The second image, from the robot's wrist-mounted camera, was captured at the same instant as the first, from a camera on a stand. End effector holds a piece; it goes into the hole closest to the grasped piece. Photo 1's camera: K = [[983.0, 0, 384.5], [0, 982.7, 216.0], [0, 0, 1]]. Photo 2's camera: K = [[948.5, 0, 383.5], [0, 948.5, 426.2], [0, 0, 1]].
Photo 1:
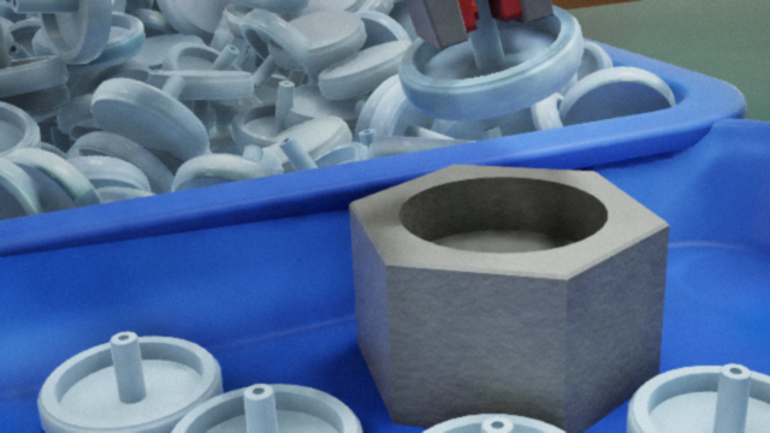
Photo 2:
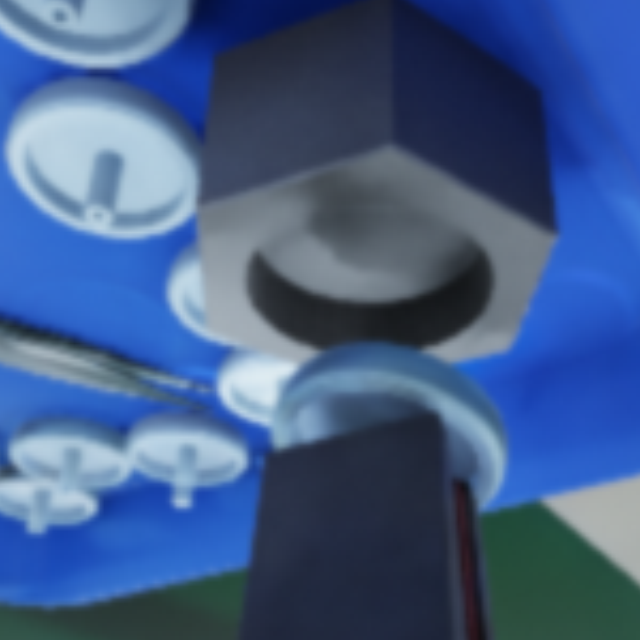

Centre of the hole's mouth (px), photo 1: (502, 211)
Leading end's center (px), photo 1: (494, 76)
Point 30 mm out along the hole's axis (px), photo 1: (502, 47)
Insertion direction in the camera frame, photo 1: [0.04, 0.93, 0.37]
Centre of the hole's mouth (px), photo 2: (369, 288)
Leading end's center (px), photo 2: (394, 422)
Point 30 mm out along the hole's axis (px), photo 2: (369, 466)
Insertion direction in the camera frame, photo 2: [0.00, -0.88, 0.48]
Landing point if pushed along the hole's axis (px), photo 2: (392, 282)
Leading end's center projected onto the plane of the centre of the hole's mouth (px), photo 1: (494, 204)

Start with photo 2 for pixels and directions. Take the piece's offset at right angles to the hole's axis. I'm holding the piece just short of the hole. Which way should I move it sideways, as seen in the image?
Left.

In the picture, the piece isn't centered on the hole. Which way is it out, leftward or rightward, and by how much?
Rightward, 3 mm

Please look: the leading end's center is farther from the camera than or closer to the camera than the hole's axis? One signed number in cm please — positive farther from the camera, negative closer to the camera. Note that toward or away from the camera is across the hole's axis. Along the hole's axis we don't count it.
-0.2

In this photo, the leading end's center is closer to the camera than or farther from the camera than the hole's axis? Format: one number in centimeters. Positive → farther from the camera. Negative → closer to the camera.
-0.2

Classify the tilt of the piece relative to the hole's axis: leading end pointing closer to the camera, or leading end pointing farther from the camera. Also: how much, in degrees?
Farther, 12 deg

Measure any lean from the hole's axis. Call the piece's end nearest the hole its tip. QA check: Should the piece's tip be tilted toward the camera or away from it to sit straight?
The tip should be tilted 12° toward the camera.

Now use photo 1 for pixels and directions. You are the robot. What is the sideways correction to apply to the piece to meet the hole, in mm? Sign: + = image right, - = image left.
+1 mm
